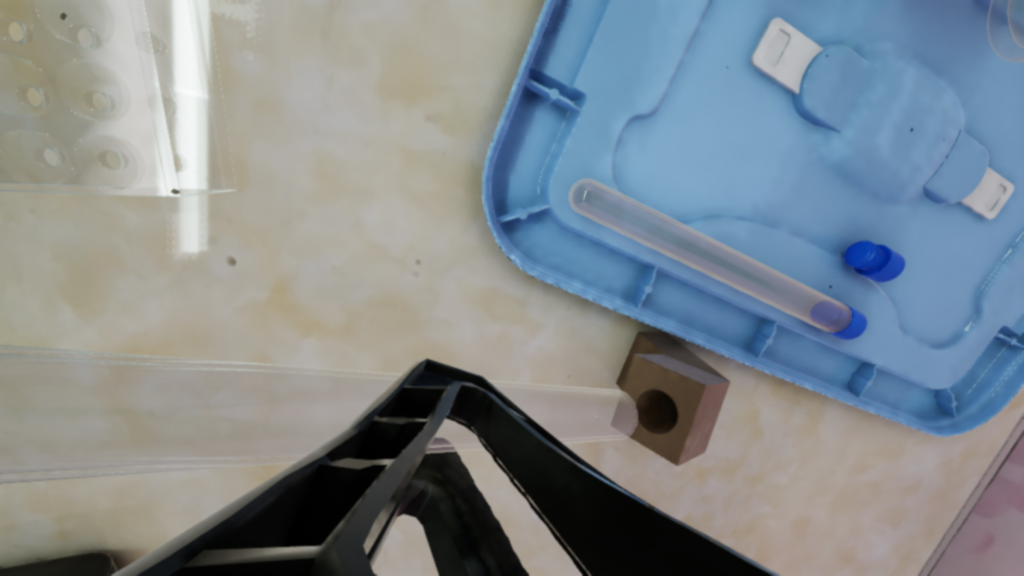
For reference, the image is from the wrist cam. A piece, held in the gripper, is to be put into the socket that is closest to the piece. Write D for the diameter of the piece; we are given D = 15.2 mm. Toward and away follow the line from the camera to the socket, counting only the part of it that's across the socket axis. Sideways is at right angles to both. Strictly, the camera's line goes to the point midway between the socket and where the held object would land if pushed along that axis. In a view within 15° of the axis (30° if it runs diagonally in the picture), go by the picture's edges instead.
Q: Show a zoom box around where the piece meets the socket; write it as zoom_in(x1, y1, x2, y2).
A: zoom_in(480, 290, 690, 500)
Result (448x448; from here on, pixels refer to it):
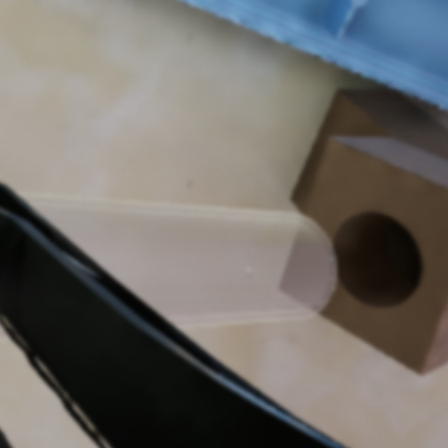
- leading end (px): [290, 265]
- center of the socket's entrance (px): [375, 259]
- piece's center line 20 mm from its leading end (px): [210, 264]
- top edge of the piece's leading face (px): [278, 213]
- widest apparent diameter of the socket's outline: 100 px
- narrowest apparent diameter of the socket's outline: 85 px
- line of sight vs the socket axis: 25 deg
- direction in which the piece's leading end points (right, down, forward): [0.71, 0.22, 0.67]
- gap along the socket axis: 0.028 m
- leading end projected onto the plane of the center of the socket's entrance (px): [370, 248]
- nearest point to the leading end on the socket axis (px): [295, 277]
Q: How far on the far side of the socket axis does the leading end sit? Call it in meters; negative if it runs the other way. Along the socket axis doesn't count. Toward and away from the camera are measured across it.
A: 0.000
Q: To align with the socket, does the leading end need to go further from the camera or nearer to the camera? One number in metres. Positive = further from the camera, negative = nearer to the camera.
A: 0.000
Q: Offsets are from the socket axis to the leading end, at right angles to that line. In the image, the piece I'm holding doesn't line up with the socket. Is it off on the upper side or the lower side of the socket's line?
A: upper
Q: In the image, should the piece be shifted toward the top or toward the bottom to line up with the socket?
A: Toward the bottom
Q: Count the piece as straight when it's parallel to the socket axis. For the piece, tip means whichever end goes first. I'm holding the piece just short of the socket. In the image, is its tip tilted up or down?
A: Down
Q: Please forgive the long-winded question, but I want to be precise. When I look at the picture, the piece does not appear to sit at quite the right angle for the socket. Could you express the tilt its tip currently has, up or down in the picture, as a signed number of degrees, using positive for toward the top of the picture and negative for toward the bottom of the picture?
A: -6°
